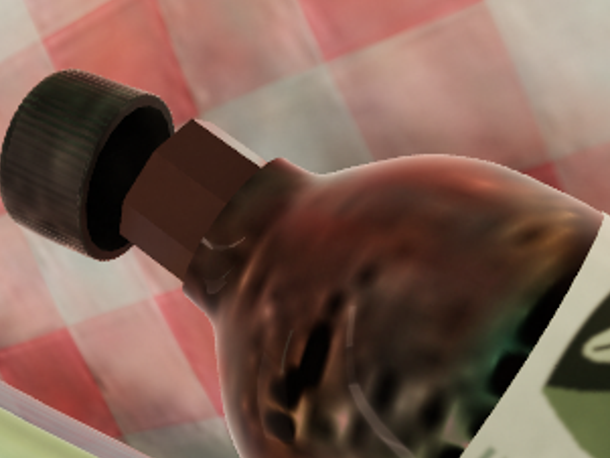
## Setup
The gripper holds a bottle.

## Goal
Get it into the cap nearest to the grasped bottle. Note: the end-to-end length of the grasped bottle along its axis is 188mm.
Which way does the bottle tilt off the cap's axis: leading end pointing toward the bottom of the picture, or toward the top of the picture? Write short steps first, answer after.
Leading end at (165, 176)
50 mm back along its center line: (427, 360)
If it were straight, that would be at (465, 278)
The difference has a component of 91.9 px toward the bottom of the picture
At about 6.74 px/mm, that's 91.9 / 6.74 = 13.6 mm
Its back end leans asin(13.6 / 50) = 16° that way, so its leading end points toward the top of the picture
Final answer: Up

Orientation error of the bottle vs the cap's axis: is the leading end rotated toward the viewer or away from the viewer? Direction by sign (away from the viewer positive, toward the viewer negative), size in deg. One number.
-6

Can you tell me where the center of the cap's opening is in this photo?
(130, 179)

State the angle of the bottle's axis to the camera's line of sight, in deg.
71

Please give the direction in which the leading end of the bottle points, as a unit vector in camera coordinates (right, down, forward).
[-0.82, -0.52, 0.22]

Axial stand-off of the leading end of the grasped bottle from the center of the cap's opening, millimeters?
5.7 mm

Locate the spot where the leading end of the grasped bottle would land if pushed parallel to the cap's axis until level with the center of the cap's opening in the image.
(136, 166)

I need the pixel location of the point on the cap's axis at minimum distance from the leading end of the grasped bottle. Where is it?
(159, 190)
